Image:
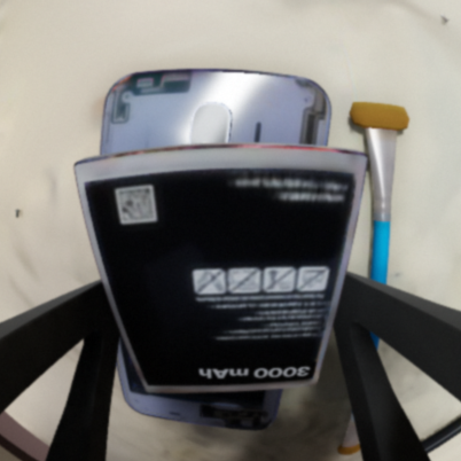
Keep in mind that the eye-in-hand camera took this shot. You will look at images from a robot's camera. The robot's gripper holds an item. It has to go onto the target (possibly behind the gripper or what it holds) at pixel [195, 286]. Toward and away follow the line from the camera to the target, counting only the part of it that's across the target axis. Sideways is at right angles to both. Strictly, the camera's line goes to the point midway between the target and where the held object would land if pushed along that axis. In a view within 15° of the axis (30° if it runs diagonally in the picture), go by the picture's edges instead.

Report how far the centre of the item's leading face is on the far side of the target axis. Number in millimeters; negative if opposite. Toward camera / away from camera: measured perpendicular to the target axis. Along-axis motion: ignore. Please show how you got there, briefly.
Leading end at [224, 295], target at [195, 286]
Gap along the axis ≈ 23.8 mm
Pushed straight on, it lands at [232, 266]
Its miss has a component of 33.6 px toward the camera
Scale that way ≈ 2.6 px/mm
Offset = 33.6 / 2.6 = 12.9 mm
Answer: -12.9

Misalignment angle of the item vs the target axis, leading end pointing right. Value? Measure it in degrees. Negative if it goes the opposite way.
-11

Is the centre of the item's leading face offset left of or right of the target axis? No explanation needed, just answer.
Right

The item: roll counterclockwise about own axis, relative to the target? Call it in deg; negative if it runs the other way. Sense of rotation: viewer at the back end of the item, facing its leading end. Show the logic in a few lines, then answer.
Across its leading end, its midline runs from [115, 299] to [334, 291]
Matched to the target, that would run from [113, 290] to [332, 299]
So it's rolled about 5° counterclockwise
Answer: 5

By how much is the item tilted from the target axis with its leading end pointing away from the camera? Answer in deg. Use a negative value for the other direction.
-9

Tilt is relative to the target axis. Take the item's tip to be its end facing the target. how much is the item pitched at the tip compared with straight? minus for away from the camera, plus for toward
+9°

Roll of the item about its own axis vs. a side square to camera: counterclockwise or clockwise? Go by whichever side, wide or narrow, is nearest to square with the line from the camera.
Counterclockwise
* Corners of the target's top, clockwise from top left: [106, 74], [336, 81], [273, 432], [126, 411]
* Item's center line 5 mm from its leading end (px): [224, 306]
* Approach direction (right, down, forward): [0.01, -0.41, 0.91]
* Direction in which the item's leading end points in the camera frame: [-0.10, -0.60, 0.79]
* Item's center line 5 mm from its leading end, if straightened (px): [221, 303]
